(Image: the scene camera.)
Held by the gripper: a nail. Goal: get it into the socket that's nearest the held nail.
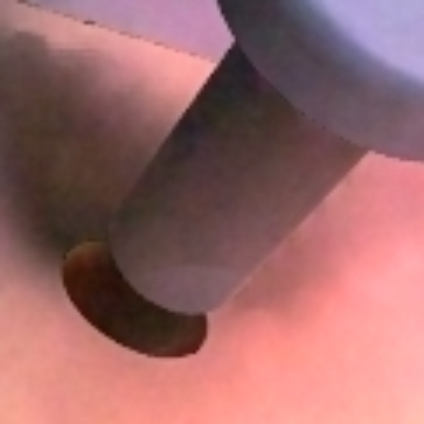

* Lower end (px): [175, 251]
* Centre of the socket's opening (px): [135, 298]
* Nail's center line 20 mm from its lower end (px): [261, 146]
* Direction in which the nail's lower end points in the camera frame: [-0.50, 0.42, 0.76]
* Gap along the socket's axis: 7.2 mm
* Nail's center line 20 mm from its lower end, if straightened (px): [272, 103]
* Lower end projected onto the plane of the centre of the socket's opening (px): [143, 302]
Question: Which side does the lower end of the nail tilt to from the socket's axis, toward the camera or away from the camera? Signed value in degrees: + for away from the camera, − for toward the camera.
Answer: +17.4
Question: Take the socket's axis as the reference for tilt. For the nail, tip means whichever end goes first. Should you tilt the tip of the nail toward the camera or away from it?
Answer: toward
